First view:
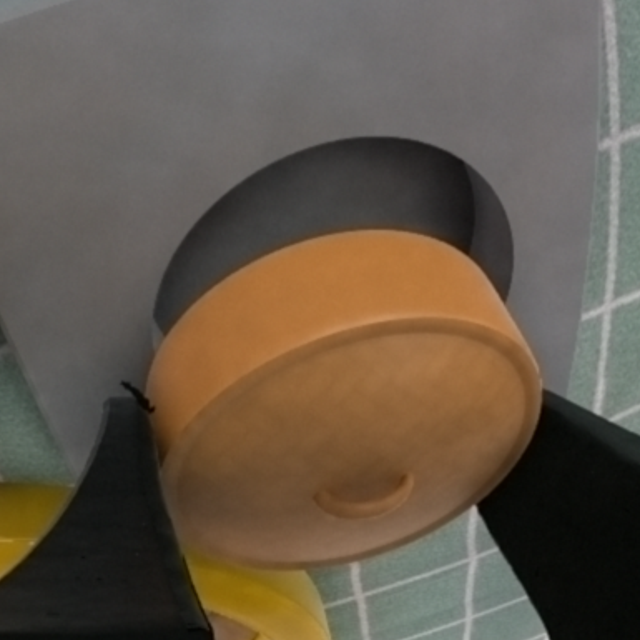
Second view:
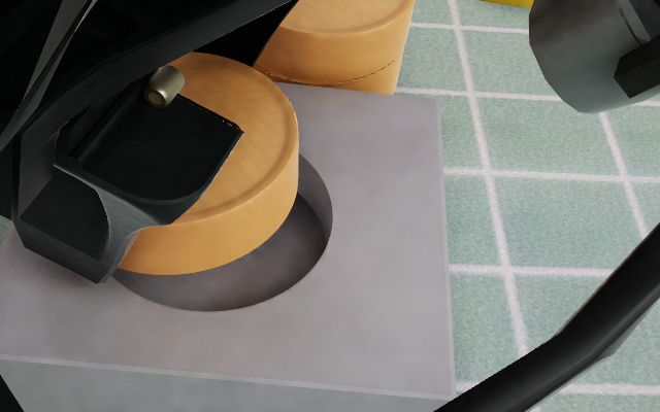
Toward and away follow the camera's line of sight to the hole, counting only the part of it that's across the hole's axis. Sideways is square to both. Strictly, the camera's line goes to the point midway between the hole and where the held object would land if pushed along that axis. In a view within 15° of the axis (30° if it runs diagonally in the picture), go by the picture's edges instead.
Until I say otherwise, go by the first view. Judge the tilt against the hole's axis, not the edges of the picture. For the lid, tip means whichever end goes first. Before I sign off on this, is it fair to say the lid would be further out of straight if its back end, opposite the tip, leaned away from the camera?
Yes

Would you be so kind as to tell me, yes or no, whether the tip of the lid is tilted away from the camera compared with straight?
No

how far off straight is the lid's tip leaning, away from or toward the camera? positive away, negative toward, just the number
-3°

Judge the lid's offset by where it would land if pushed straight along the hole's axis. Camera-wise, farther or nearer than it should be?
Farther

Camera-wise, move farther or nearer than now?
Nearer

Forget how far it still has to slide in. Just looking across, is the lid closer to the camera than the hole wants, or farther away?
farther away

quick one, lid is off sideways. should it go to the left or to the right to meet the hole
to the right

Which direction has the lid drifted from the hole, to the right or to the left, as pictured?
It has drifted to the left.

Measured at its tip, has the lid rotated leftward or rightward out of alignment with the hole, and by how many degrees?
Rightward, 2°

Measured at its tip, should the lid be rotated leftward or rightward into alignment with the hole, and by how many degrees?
Leftward, 2°
